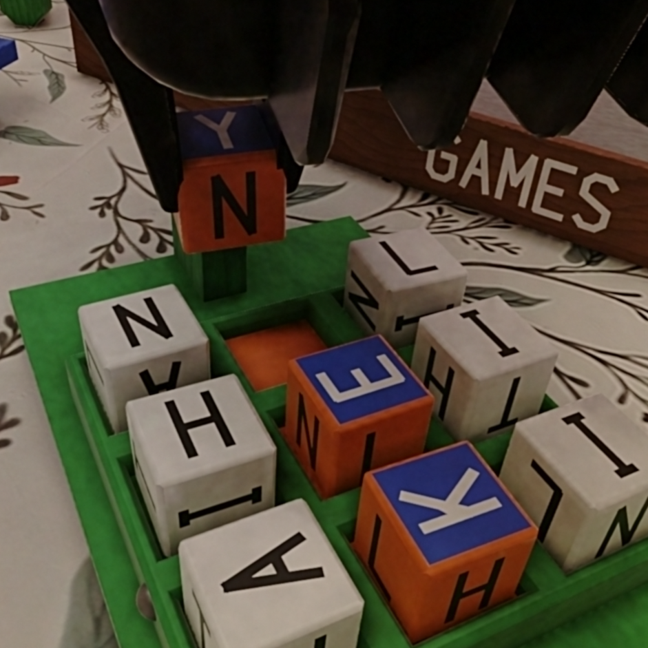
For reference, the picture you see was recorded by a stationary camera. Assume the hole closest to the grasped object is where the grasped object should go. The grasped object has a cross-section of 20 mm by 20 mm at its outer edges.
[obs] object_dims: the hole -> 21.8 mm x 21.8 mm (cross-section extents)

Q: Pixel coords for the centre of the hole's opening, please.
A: x=283, y=341
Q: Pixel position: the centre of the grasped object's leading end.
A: x=226, y=221
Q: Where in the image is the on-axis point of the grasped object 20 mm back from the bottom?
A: x=221, y=130
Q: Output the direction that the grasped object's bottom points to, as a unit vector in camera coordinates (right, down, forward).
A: [-0.03, 0.74, 0.67]
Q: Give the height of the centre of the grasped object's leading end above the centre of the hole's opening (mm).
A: 25.8 mm
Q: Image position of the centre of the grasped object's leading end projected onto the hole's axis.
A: x=287, y=240
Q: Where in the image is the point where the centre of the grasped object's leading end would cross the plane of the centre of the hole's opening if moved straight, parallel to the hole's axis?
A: x=228, y=321
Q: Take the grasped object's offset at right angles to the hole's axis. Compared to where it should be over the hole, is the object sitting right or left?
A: left
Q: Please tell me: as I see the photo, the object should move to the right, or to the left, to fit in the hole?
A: To the right
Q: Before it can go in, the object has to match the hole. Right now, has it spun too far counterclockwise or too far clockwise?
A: clockwise
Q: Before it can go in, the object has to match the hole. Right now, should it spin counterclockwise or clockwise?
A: counterclockwise
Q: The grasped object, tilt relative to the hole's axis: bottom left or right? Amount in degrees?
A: right, 1°
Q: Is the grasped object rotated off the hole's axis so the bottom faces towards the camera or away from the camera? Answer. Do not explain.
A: away
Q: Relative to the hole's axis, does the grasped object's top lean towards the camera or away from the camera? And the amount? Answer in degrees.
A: towards, 3°
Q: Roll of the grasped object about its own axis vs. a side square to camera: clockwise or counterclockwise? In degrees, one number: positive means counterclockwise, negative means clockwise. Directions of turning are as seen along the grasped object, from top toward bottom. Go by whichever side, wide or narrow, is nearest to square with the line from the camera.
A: 10
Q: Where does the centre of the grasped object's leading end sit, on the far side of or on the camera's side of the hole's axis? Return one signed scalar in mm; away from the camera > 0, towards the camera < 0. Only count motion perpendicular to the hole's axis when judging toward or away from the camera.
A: 6.8
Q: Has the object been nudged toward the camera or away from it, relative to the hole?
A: Away from it
